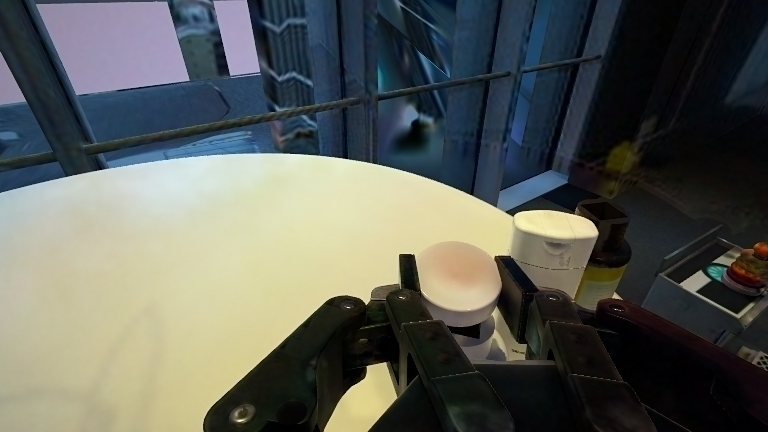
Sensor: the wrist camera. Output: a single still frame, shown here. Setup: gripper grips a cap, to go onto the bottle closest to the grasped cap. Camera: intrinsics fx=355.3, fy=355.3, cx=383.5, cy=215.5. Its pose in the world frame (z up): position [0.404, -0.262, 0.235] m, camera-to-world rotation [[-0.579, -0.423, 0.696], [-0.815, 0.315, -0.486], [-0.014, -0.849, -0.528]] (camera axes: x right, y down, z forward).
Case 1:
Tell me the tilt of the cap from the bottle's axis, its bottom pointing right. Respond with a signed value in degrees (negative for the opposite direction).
-2

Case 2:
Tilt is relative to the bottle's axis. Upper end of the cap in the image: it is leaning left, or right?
right

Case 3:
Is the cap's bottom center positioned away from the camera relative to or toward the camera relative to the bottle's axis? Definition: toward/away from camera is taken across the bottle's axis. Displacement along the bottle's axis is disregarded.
toward

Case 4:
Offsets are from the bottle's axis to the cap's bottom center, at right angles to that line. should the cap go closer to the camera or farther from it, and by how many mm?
farther from the camera, 5.6 mm

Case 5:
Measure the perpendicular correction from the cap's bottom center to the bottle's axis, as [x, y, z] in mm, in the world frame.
[0.0, -7.3, 0.0]

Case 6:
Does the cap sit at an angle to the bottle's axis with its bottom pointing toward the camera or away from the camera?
away

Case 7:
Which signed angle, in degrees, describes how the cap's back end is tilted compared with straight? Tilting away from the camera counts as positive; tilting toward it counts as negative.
-10°

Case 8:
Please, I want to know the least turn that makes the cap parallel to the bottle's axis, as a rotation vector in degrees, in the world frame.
[6, 8, 0]
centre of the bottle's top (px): [460, 318]
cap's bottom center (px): [453, 289]
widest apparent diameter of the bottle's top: 70 px
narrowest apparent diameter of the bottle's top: 51 px
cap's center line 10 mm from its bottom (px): [456, 275]
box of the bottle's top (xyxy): [425, 294, 494, 346]
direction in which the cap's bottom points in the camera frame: [0.02, 0.74, 0.67]
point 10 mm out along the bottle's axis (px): [461, 304]
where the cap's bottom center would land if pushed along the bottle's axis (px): [449, 324]
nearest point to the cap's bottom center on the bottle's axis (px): [465, 282]
